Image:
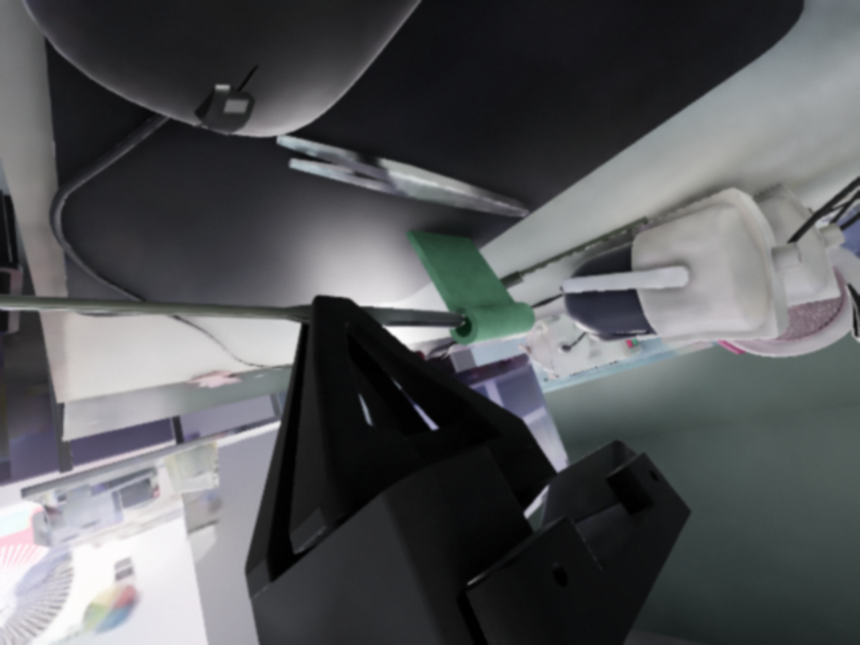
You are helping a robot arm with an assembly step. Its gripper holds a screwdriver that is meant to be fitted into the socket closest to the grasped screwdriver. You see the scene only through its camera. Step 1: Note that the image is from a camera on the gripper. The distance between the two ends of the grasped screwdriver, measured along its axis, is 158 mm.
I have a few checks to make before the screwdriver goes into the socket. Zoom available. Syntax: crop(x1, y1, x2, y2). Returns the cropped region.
crop(370, 260, 510, 400)
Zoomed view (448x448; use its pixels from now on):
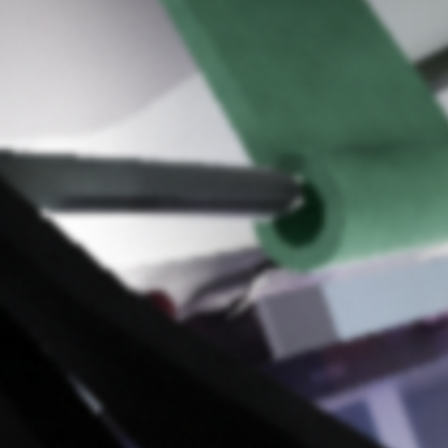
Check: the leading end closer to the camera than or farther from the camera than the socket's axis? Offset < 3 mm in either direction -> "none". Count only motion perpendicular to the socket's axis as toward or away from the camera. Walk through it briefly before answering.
Leading end at (289, 194), socket at (296, 212)
Gap along the axis ≈ 1.9 mm
Pushed straight in, it lands at (296, 193)
Its miss has a component of 2.6 px closer to the camera
Scale that way ≈ 4.74 px/mm
Offset = 2.6 / 4.74 = 0.5 mm
Answer: none
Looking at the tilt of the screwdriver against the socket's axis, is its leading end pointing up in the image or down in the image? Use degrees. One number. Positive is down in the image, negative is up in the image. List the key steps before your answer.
Leading end at (289, 194)
50 mm back along its center line: (48, 184)
If it were straight, that would be at (46, 225)
The difference has a component of 39.6 px up in the image
At about 7.66 px/mm, that's 39.6 / 7.66 = 5.2 mm
Its tail end leans asin(5.2 / 50) = 6° that way, so its leading end points down in the image
Answer: 6
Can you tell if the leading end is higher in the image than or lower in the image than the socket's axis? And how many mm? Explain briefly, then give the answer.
Leading end at (289, 194), socket at (296, 212)
Gap along the axis ≈ 1.9 mm
Pushed straight in, it lands at (296, 193)
Its miss has a component of 19.1 px up in the image
Scale that way ≈ 6.1 px/mm
Offset = 19.1 / 6.1 = 3.1 mm
Answer: 3.1 mm higher
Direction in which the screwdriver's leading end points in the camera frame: [0.69, 0.02, 0.73]
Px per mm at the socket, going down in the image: 6.1
